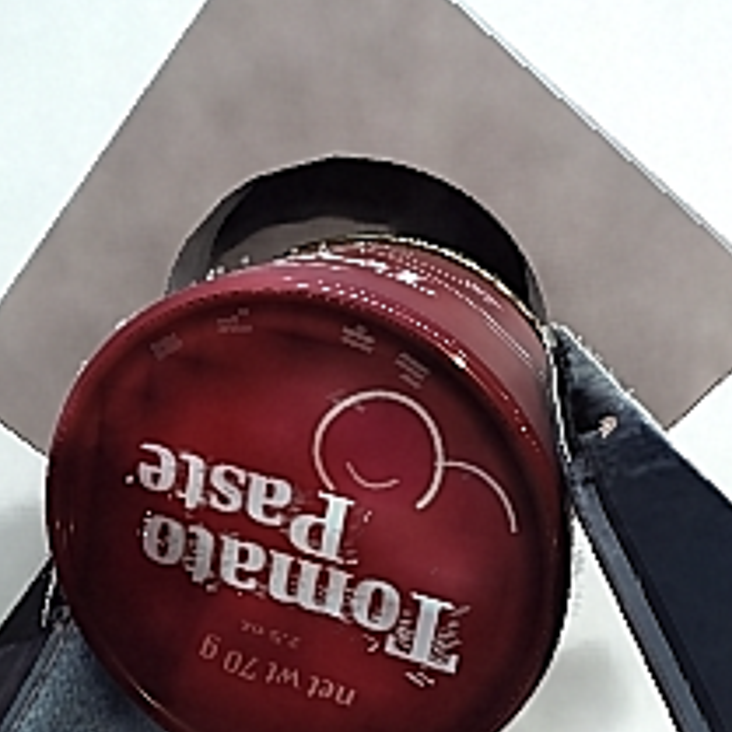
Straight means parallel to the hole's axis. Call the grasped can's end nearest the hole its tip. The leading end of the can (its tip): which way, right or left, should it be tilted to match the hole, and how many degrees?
Left, 10°
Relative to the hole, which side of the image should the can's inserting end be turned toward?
Left
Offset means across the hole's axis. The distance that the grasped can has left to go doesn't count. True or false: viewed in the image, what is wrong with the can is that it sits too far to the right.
True
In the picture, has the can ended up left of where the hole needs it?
No
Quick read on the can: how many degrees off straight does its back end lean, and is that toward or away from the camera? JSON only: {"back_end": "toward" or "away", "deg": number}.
{"back_end": "toward", "deg": 4}
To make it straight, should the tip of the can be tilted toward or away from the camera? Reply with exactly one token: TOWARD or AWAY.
TOWARD
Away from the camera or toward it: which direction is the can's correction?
Toward the camera.
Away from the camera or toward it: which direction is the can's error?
Away from the camera.
